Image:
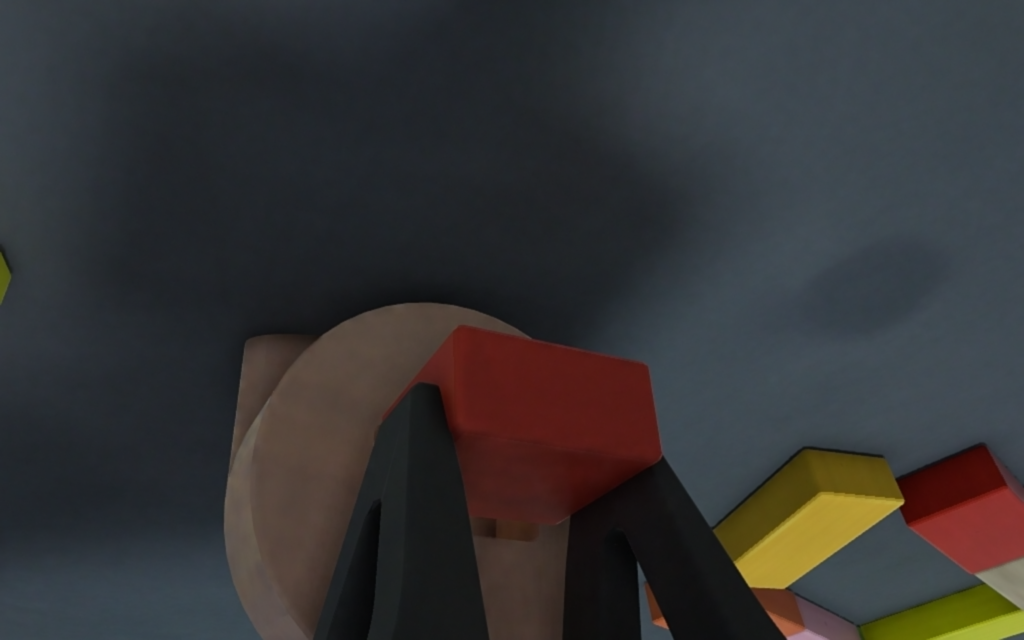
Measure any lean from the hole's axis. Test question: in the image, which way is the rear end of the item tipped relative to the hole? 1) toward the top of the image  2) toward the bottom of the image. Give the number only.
1
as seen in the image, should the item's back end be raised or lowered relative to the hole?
it should be lowered.
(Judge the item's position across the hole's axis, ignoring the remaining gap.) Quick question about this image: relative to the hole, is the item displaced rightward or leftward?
It's displaced leftward.
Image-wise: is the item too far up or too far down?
Too far down
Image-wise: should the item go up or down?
Up
